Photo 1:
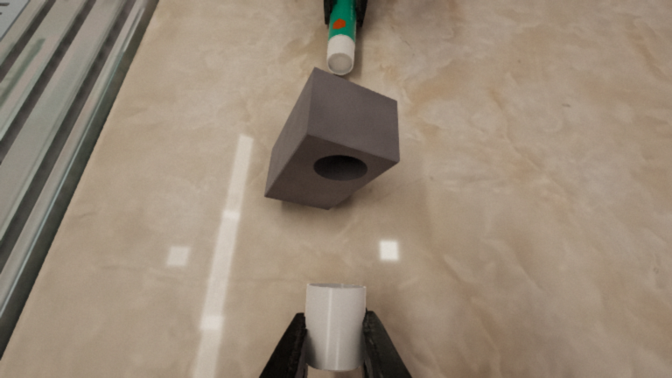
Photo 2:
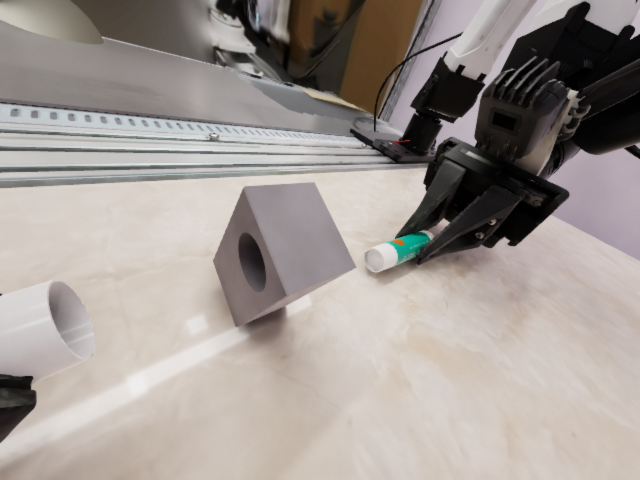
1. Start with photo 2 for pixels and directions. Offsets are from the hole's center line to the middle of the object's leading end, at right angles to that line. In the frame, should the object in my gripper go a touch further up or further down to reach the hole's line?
up

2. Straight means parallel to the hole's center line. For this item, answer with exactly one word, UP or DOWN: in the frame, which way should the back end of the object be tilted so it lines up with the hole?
UP

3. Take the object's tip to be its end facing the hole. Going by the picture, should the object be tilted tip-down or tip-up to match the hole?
tip-down

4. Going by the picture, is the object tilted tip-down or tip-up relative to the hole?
tip-up

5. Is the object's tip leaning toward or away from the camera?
It's leaning toward the camera.

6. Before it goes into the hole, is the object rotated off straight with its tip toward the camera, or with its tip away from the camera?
It's rotated with its tip toward the camera.

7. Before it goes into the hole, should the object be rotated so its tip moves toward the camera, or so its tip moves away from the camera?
It should be rotated so its tip moves away from the camera.
